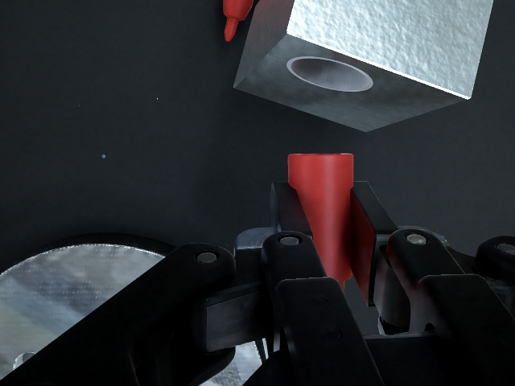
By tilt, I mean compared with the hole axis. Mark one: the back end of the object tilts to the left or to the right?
right

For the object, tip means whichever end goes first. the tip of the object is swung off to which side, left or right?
left

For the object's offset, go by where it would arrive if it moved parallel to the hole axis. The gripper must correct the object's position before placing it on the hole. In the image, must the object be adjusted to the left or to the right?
To the left

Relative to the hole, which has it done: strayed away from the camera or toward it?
away

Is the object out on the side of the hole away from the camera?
Yes

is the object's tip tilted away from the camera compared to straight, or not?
no

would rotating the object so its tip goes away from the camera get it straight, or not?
yes

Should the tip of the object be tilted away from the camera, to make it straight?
Yes
